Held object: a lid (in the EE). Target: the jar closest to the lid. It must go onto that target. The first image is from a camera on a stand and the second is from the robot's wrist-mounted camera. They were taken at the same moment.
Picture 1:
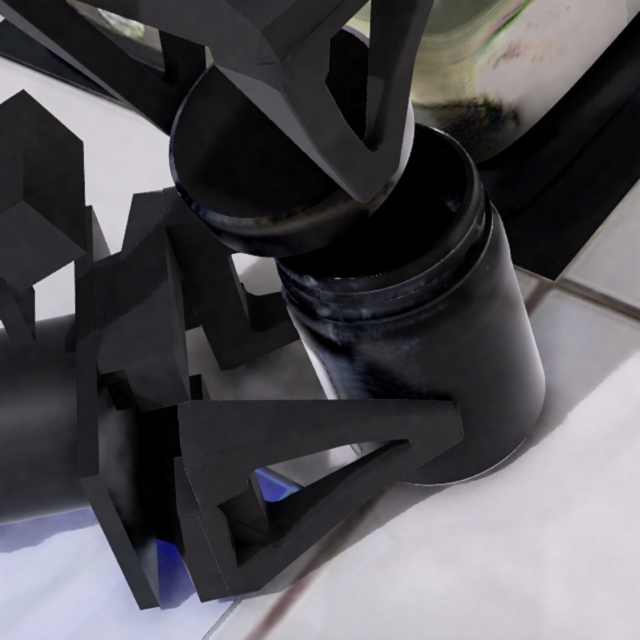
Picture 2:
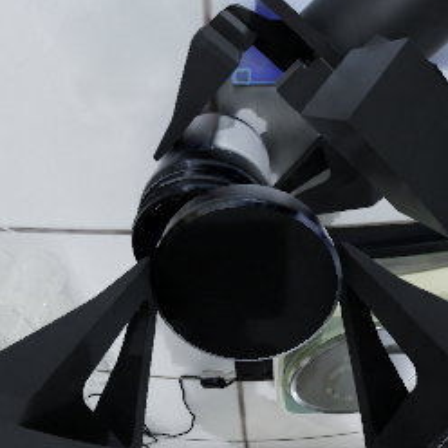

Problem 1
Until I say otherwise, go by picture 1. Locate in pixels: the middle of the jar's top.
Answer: (368, 196)
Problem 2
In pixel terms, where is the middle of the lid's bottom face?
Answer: (302, 153)
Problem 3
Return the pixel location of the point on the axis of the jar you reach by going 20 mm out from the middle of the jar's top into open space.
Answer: (349, 143)
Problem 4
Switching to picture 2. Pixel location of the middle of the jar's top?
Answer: (200, 255)
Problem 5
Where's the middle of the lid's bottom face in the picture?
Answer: (245, 268)
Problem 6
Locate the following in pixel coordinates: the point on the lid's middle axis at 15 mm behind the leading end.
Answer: (246, 290)
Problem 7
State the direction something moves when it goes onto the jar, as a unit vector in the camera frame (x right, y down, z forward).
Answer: [0.00, -0.44, 0.90]
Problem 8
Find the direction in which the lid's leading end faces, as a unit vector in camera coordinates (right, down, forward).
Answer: [0.00, -0.24, 0.97]
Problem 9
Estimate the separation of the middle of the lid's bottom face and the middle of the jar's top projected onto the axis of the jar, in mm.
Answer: 10.8 mm
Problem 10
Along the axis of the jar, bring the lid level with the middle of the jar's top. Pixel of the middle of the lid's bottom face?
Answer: (245, 250)
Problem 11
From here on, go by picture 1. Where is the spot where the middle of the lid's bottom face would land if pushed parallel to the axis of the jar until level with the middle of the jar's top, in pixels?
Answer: (313, 180)
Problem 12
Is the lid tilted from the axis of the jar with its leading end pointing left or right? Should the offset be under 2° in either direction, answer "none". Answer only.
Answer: right
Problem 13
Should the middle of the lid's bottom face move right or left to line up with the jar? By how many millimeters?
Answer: right, 12.4 mm
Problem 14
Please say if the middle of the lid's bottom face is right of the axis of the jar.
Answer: no
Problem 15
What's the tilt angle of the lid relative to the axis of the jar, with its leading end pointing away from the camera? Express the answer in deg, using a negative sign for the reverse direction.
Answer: 6.6
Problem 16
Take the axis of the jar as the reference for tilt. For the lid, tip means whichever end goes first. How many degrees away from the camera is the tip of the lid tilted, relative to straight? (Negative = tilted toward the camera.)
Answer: 6.6°
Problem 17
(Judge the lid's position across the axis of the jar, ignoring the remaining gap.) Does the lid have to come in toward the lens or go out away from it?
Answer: in
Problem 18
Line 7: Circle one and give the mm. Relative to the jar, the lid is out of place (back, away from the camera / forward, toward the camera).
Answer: Back, away from the camera, 13.5 mm
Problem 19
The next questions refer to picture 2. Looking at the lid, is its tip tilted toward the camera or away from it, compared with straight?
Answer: away
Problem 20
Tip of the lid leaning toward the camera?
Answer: No
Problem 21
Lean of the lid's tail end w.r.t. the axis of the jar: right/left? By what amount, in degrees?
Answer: left, 0.8°
